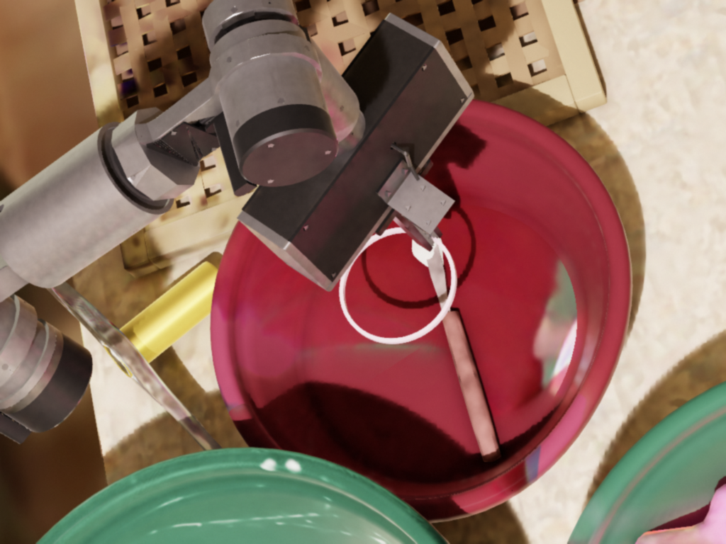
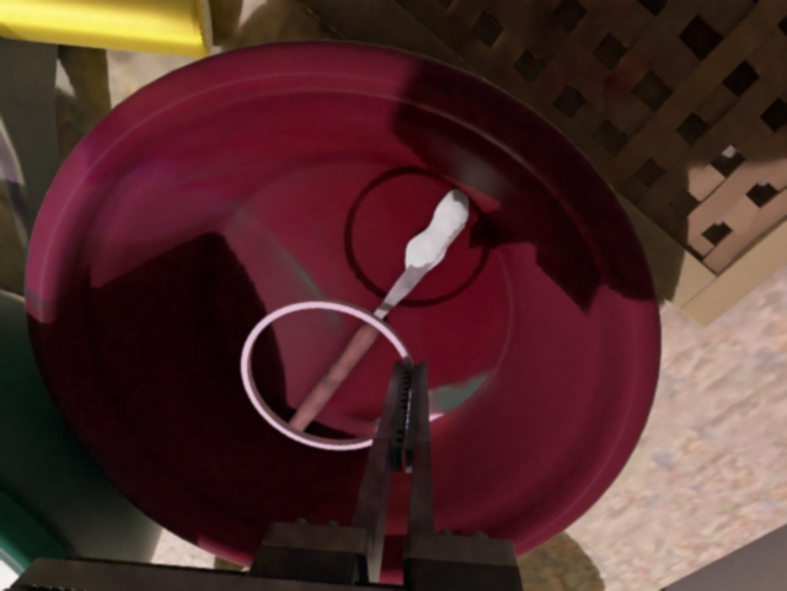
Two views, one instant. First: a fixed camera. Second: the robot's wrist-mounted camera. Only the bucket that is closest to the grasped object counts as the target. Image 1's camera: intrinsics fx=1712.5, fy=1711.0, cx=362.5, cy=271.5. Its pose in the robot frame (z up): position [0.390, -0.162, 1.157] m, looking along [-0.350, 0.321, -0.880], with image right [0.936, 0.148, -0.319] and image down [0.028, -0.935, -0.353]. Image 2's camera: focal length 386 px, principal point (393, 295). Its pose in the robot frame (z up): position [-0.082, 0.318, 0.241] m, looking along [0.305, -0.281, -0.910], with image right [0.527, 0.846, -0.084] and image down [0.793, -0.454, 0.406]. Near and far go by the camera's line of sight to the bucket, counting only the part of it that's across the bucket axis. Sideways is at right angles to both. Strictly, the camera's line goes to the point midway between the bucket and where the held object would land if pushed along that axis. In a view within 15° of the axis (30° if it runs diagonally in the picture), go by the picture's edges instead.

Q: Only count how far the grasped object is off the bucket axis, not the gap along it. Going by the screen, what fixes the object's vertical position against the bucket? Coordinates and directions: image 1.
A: Bring it lower
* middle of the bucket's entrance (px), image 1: (412, 301)
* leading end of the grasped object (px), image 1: (398, 285)
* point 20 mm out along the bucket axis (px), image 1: (403, 291)
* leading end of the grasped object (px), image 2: (329, 377)
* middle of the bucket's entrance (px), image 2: (326, 395)
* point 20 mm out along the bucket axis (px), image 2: (316, 423)
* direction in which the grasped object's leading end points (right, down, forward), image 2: [0.10, -0.40, 0.91]
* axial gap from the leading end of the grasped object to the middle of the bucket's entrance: 3.6 mm
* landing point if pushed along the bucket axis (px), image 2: (330, 373)
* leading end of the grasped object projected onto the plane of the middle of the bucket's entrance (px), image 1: (400, 287)
